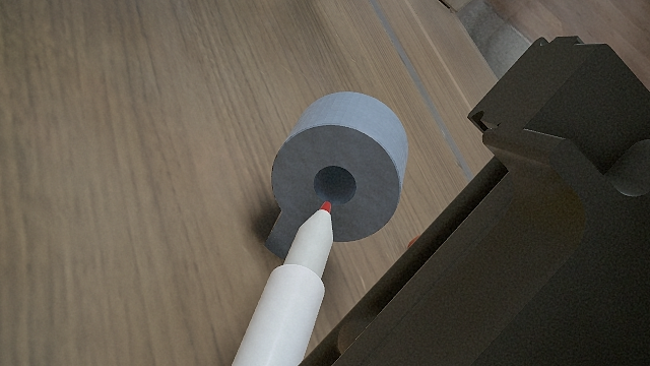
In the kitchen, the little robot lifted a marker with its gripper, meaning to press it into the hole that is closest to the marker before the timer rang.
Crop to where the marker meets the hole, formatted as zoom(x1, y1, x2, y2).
zoom(270, 140, 410, 280)
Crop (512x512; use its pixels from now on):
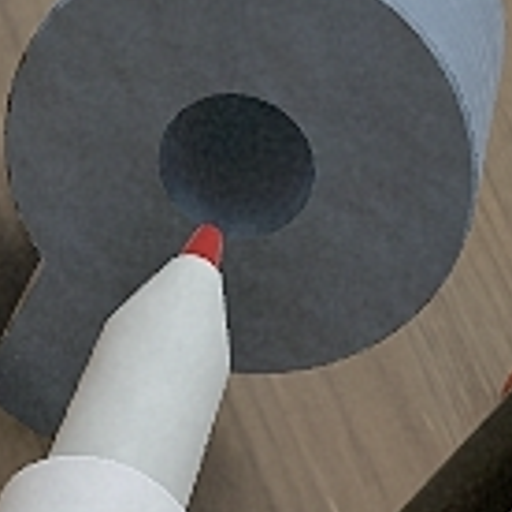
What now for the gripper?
Tilt the marker's tail end 11° to the near side, pivoting on its leading end. Then guide it straight in.
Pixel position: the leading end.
[211, 229]
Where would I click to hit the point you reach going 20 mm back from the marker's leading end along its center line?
[156, 376]
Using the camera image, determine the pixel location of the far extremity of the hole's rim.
[210, 232]
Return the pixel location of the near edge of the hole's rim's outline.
[262, 99]
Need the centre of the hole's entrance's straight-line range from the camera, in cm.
23.5 cm
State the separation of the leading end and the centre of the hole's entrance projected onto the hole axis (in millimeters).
12.2
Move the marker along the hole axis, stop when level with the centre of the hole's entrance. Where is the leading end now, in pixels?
[234, 169]
